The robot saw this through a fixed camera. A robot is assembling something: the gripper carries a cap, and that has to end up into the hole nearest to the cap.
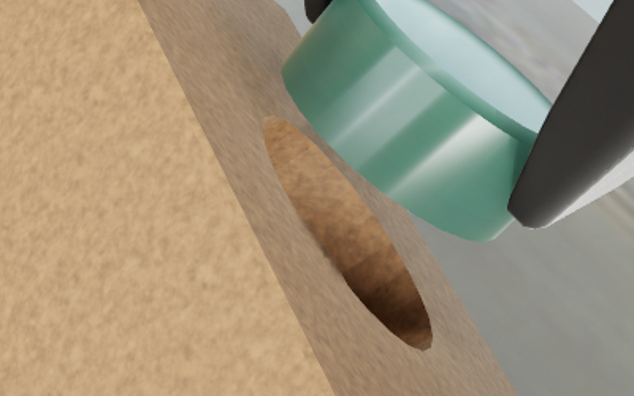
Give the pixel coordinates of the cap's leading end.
(389, 143)
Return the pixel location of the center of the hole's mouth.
(348, 228)
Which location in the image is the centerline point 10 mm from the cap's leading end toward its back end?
(455, 71)
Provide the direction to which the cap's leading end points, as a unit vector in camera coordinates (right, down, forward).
[-0.53, 0.72, 0.45]
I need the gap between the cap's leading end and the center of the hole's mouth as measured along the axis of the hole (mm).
8.9 mm
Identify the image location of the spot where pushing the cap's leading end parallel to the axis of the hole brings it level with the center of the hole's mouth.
(319, 190)
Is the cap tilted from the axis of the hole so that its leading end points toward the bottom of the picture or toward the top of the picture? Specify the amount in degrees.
down, 13°
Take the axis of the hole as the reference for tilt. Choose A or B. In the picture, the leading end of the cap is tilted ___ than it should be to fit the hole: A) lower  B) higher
A
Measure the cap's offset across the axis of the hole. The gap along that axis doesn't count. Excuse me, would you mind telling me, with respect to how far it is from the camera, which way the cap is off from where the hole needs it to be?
Too near the camera
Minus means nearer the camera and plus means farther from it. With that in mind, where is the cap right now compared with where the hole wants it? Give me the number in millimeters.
-1.2 mm
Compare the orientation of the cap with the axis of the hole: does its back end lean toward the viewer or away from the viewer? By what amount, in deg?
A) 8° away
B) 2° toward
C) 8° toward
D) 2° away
C
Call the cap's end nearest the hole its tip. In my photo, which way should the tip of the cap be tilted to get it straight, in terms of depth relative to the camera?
Toward the camera
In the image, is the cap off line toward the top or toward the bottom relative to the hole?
Toward the top
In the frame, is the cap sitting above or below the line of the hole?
Above
